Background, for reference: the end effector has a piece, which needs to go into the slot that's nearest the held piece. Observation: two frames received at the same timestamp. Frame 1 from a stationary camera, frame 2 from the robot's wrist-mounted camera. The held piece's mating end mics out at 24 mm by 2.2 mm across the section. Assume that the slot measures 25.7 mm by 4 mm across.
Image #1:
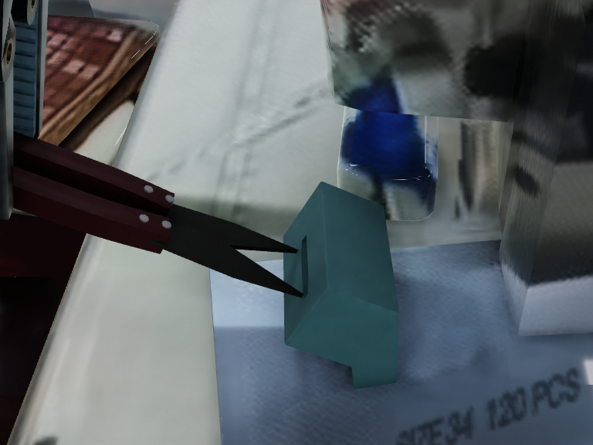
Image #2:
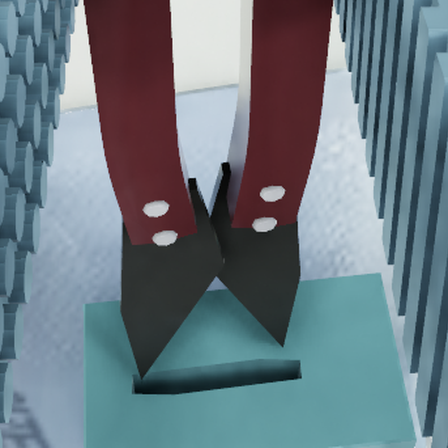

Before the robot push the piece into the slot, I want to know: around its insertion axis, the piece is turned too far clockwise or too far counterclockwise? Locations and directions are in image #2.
Too far counterclockwise
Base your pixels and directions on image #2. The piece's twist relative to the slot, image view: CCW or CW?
CCW
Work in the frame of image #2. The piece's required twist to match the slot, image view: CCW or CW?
CW
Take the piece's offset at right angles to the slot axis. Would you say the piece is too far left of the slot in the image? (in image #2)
Yes
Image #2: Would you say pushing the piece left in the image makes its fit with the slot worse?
Yes
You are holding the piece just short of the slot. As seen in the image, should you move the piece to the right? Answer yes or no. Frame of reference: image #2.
Yes
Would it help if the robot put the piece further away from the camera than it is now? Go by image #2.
No
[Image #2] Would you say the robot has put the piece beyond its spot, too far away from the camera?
Yes
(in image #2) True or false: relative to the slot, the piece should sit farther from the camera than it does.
False
